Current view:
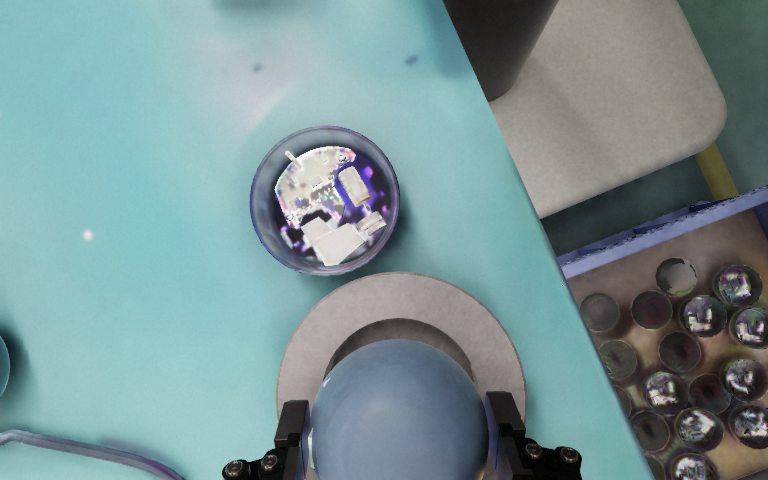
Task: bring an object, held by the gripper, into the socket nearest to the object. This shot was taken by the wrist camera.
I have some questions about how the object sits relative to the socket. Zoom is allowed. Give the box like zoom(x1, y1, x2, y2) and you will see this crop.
zoom(290, 140, 630, 480)
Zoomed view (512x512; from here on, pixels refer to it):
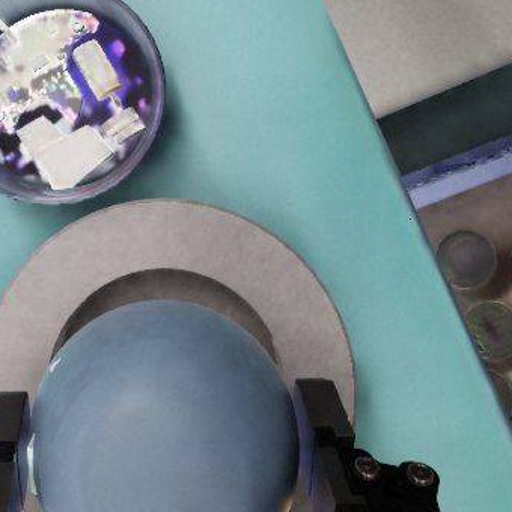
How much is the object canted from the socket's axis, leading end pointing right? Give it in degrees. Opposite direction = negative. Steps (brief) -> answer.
Leading end at [162, 433]
30 mm back along its center line: [168, 479]
If it were straight, that would be at [156, 480]
The difference has a component of 11.1 px right
At about 5.14 px/mm, that's 11.1 / 5.14 = 2.2 mm
Its tail end leans asin(2.2 / 30) = 4° that way, so its leading end points left
Answer: -4
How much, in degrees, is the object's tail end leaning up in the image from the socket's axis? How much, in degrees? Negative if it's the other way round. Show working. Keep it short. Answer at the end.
Leading end at [162, 433]
30 mm back along its center line: [168, 479]
If it were straight, that would be at [156, 480]
The difference has a component of 0.7 px up in the image
At about 5.27 px/mm, that's 0.7 / 5.27 = 0.1 mm
Its tail end leans asin(0.1 / 30) = 0° that way
Answer: 0
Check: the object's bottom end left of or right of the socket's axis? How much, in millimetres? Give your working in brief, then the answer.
Leading end at [162, 433], socket at [164, 388]
Gap along the axis ≈ 26.1 mm
Pushed straight in, it lands at [166, 403]
Its miss has a component of 1.4 px right
Scale that way ≈ 3.74 px/mm
Offset = 1.4 / 3.74 = 0.4 mm
Answer: Right, 0.4 mm
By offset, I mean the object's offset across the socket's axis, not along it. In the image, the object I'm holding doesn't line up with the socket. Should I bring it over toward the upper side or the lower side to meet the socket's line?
upper
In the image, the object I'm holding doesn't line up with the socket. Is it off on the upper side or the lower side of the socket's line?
lower
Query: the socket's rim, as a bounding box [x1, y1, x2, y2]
[47, 269, 284, 510]
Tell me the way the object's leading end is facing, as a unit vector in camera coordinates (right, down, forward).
[-0.01, 0.07, 1.00]
